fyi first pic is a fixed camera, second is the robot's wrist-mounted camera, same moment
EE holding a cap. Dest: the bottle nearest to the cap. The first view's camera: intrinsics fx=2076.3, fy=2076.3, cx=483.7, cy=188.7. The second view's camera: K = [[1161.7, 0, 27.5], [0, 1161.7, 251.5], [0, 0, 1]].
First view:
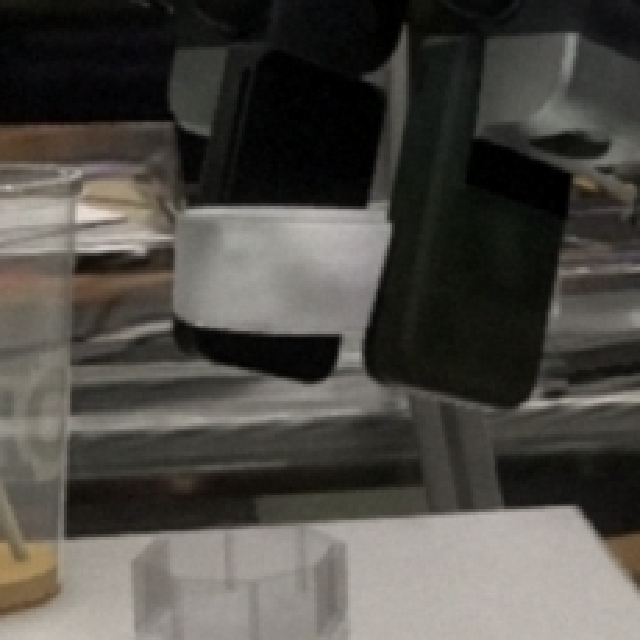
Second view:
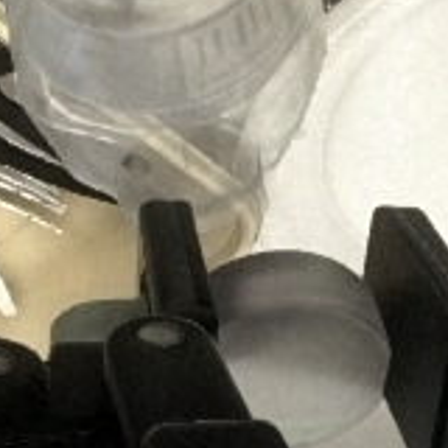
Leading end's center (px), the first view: x=307, y=321
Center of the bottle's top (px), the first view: x=238, y=551
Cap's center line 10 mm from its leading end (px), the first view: x=309, y=231
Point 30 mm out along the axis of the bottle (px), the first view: x=228, y=290
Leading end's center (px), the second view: x=272, y=324
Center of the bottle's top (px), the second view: x=193, y=218
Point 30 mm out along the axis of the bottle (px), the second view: x=216, y=361
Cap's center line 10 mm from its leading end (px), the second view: x=283, y=374
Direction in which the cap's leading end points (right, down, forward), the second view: [0.01, -0.64, 0.77]
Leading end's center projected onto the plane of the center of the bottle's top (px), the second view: x=245, y=198
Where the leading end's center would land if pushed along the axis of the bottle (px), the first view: x=314, y=554

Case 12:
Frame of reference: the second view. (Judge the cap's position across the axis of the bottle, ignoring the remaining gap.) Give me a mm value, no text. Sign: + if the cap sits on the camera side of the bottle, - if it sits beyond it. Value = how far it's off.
2.4

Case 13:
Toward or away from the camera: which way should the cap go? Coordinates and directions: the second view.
Away from the camera

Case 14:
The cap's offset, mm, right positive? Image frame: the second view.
8.8 mm

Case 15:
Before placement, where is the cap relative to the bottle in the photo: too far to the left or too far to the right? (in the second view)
It's too far to the right.

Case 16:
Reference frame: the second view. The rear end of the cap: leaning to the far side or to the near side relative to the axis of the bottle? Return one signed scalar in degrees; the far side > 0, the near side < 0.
-6

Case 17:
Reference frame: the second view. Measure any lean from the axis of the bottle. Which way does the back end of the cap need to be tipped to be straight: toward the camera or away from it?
The back end needs to be tipped away from the camera.

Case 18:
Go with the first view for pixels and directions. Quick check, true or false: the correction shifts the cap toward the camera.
False

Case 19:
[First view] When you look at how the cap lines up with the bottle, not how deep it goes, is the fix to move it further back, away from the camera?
Yes
